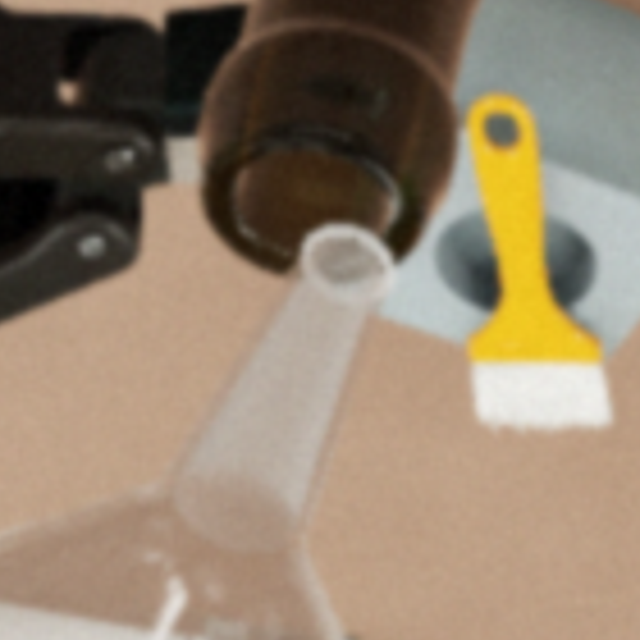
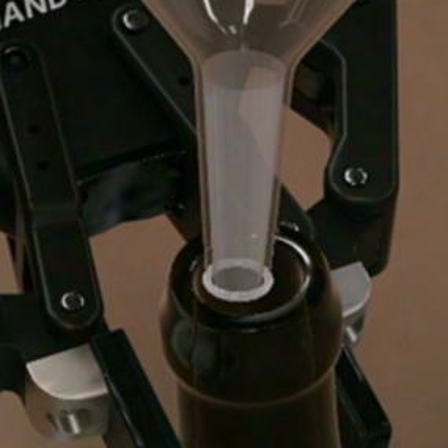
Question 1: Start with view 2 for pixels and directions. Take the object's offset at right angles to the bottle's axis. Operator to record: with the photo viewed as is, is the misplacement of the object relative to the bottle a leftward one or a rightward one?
Leftward

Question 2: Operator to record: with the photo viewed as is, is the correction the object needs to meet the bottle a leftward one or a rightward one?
Rightward

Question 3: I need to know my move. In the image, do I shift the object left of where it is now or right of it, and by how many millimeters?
Right of it, 1.9 mm

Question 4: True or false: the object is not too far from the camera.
True

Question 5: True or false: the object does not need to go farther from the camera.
False

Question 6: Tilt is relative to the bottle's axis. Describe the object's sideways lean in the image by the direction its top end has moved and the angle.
Right, 4°

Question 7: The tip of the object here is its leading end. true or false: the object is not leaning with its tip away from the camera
true

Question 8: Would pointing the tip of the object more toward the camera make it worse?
Yes
